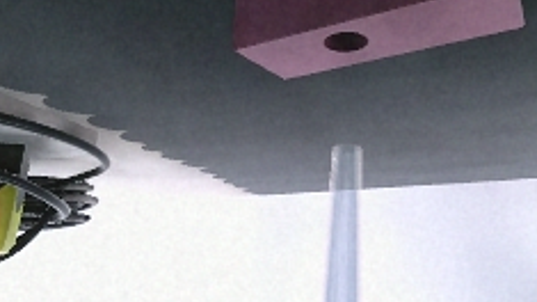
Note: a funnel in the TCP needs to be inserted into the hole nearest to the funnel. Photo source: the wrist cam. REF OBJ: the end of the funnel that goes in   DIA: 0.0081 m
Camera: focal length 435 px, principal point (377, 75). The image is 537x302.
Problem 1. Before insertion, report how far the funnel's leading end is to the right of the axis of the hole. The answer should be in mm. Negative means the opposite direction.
-0.6

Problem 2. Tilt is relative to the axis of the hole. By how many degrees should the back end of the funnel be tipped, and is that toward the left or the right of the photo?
4°, toward the right.

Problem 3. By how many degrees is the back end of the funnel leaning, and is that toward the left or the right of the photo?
4°, toward the left.

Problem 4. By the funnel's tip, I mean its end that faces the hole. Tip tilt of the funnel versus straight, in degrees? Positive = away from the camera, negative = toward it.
+10°
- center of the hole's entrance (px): (346, 42)
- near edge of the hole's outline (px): (345, 31)
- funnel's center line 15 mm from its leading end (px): (344, 220)
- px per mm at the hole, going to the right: 4.4
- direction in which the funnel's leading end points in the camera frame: [0.00, -0.85, 0.53]
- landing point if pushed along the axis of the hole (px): (343, 45)
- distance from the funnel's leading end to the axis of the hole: 1.7 mm
